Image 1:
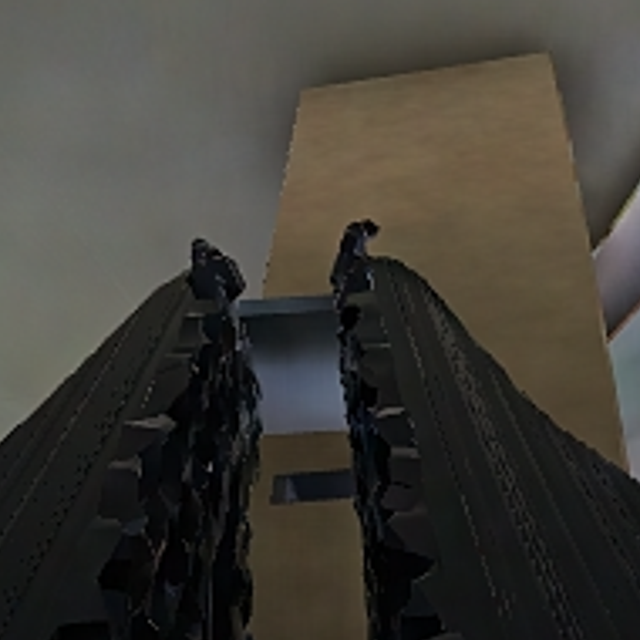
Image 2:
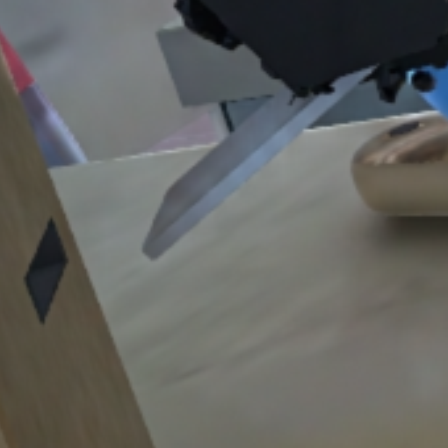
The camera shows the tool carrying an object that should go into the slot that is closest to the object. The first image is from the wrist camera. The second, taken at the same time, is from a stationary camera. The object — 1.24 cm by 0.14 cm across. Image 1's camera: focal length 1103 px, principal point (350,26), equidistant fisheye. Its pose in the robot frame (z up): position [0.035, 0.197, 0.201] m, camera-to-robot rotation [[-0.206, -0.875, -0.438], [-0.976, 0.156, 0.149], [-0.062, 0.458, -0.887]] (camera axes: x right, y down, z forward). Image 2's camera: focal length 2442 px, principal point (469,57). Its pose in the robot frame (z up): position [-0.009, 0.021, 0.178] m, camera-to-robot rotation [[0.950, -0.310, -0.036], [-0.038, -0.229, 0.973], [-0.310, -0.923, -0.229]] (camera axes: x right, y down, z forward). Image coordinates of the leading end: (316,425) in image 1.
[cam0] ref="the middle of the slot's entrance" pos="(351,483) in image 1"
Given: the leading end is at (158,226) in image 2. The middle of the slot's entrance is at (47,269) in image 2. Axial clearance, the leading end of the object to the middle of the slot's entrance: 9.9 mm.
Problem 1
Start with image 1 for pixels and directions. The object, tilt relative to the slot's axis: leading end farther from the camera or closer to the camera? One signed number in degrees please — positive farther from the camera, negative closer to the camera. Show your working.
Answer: If it were straight, the object would be seen about 45° from end-on
It's seen about 18° from end-on
Its tail end leans 45 - 18 = 27° closer to the camera, so its leading end points farther from the camera
Answer: 27
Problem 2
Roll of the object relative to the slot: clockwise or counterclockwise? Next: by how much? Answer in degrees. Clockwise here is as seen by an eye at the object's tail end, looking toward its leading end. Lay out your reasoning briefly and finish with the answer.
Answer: Across its leading end, its midline runs from (255,429) to (378,421)
Matched to the slot, that would run from (255,424) to (378,425)
So it's rolled about 5° counterclockwise
Answer: 5 degrees counterclockwise
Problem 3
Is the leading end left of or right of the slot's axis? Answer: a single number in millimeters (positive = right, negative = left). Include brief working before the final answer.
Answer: Leading end at (316,425), slot at (351,483)
Gap along the axis ≈ 9.9 mm
Pushed straight in, it lands at (337,485)
Its miss has a component of 13.9 px left
Scale that way ≈ 9.35 px/mm
Offset = 13.9 / 9.35 = 1.5 mm
Answer: -1.5
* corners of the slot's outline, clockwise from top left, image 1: (287,476), (419,465), (418,490), (284,500)
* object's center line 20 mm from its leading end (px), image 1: (303,356)
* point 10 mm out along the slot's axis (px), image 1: (331,422)
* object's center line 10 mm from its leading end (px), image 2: (239,155)
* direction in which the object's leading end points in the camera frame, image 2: [-0.72, 0.62, 0.31]
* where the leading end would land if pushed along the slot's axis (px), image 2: (48,262)
